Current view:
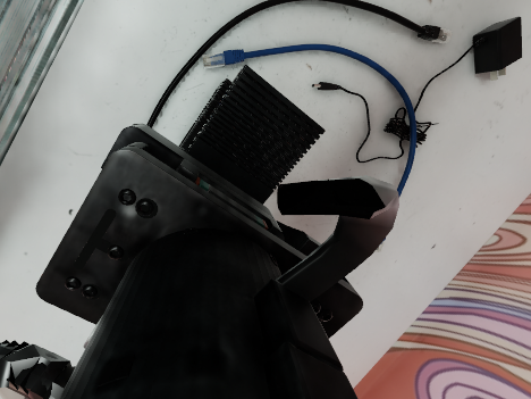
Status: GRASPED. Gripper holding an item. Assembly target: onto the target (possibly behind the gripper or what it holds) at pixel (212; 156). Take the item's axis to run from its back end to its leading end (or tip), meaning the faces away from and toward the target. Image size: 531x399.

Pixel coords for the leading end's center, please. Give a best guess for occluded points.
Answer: (219, 175)
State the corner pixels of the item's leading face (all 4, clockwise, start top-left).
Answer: (239, 71), (308, 127), (204, 255), (140, 217)
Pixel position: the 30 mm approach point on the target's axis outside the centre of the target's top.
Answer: (218, 162)
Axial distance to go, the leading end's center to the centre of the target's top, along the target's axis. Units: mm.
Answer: Can't tell exactly when looking along the axis: about 39 to 63 mm. A look from the side would help.
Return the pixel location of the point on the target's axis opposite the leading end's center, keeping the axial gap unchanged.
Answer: (225, 168)
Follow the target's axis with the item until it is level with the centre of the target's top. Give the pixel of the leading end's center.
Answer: (208, 161)
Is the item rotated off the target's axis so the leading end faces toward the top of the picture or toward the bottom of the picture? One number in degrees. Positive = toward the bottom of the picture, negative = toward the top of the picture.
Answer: -2
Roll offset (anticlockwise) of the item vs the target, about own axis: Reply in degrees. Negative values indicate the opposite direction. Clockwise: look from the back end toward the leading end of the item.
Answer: 0
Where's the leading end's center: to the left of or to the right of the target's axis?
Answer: Left
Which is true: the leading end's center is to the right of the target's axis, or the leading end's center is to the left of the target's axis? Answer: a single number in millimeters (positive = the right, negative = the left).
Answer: -4.3
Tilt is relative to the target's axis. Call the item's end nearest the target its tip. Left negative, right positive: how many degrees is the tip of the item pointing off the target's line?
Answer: 10°
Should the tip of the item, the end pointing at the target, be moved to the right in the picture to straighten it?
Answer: No
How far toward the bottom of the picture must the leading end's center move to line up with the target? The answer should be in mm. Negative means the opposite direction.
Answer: -5.1
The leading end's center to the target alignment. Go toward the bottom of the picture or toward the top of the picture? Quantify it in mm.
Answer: 5.1 mm up
